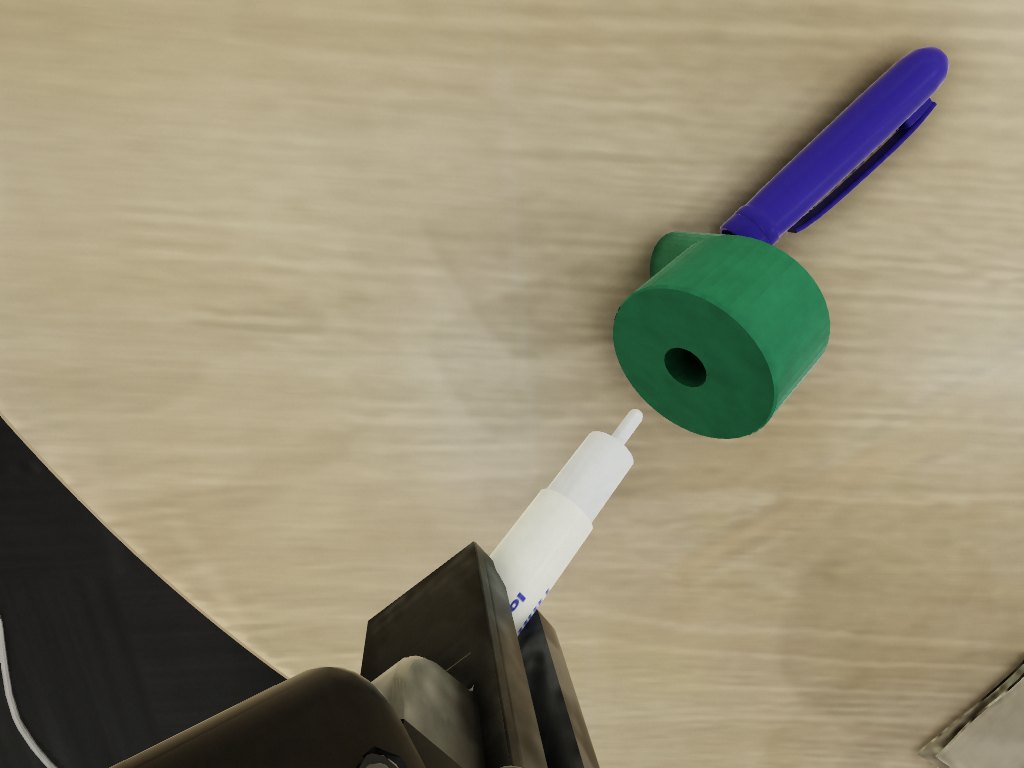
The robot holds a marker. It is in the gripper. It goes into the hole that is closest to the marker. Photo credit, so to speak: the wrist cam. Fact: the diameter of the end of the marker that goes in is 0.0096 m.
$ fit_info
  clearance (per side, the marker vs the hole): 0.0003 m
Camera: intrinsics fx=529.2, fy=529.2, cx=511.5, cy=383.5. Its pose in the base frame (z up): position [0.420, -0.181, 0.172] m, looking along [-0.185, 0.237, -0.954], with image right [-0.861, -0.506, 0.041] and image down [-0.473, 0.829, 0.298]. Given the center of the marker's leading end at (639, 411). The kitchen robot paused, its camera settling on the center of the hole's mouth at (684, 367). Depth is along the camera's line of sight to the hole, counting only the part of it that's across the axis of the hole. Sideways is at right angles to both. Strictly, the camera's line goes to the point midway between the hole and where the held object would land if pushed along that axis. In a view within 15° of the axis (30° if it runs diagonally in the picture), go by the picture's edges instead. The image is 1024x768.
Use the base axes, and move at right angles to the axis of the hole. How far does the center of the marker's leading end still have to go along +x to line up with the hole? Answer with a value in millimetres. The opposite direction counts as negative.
-1.0

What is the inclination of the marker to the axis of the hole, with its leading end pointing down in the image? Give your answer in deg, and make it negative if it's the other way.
-8

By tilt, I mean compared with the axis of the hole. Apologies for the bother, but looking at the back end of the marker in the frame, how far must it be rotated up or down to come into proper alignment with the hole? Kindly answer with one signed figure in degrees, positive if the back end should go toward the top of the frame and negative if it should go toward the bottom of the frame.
+8°

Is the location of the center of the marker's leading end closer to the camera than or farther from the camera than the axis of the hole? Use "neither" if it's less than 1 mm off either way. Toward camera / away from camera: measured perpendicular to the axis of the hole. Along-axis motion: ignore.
closer

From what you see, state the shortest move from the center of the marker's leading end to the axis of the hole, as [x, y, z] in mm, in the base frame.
[-1.0, 2.8, -2.8]

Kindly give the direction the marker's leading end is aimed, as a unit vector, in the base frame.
[-0.29, -0.76, -0.58]
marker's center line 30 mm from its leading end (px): (549, 532)
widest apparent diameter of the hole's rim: 48 px
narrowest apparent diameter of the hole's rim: 31 px
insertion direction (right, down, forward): [0.70, -0.57, 0.43]
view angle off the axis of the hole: 50°
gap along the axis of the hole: 18.9 mm
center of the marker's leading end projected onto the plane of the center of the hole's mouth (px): (693, 358)
